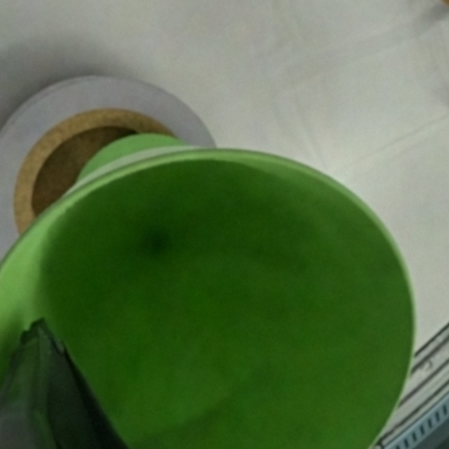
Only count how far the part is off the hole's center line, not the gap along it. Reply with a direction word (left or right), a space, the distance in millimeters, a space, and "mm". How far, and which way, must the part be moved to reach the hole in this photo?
left 16 mm
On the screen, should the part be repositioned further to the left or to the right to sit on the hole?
It should be repositioned further to the left.
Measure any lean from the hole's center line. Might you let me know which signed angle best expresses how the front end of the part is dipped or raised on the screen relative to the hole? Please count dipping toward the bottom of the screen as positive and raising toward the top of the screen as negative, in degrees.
+5°
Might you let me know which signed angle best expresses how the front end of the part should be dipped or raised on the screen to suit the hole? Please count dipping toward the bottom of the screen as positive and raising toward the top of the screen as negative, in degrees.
-5°
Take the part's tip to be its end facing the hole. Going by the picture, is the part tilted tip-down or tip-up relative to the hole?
tip-down
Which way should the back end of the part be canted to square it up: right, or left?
It should be canted right.
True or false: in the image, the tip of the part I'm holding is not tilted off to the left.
True
